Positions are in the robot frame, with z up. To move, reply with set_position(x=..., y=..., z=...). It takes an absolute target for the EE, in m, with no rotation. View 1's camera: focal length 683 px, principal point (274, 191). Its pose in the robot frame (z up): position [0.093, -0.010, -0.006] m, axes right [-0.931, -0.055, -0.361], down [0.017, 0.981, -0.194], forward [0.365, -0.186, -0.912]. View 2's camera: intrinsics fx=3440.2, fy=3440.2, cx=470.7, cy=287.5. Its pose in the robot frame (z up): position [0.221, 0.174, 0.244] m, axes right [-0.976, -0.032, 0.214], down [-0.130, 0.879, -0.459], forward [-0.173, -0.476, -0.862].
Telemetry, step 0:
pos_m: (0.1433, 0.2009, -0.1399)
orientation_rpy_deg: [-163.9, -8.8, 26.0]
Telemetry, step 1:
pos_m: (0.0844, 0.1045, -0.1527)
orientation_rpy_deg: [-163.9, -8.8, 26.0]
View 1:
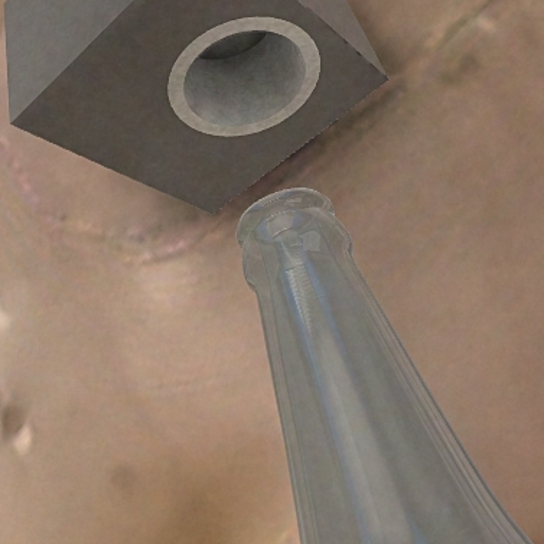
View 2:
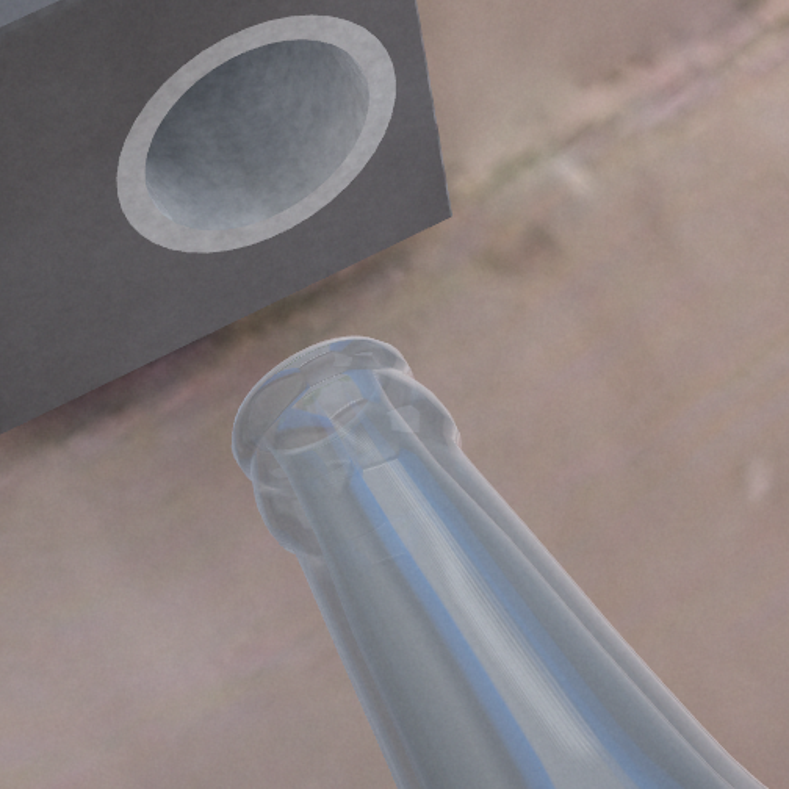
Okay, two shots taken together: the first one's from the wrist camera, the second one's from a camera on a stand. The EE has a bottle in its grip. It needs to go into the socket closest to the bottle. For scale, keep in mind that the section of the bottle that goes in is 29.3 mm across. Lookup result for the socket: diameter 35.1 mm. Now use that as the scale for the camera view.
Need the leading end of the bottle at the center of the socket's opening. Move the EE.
set_position(x=0.0953, y=0.0673, z=-0.1472)
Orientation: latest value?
[-163.9, -8.8, 26.0]
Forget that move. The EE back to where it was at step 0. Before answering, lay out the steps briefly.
Now at (0.0844, 0.1045, -0.1527)
Move by (0.0589, 0.0964, 0.0128)
x: 0.0844 + 0.0589 = 0.1433
y: 0.1045 + 0.0964 = 0.2009
z: -0.1527 + 0.0128 = -0.1399
Answer: set_position(x=0.1433, y=0.2009, z=-0.1399)
